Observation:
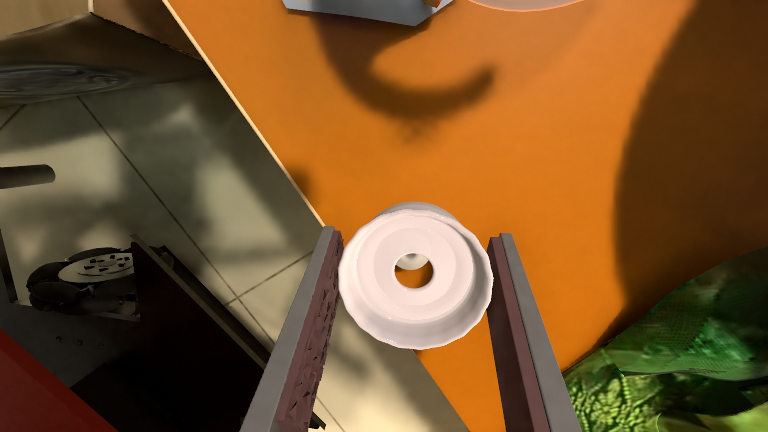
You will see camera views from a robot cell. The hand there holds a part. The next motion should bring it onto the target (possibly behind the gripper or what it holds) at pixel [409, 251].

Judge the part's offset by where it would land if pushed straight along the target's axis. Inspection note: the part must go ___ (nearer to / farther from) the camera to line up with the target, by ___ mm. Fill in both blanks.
Farther from, 2 mm

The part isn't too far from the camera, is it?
No, it isn't.

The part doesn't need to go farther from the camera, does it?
Yes, it does.

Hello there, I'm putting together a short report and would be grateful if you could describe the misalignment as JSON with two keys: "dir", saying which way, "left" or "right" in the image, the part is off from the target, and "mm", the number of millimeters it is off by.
{"dir": "right", "mm": 2}

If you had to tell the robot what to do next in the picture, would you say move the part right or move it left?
I'd say move it left.

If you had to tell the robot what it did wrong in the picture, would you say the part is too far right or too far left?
I'd say it's too far right.
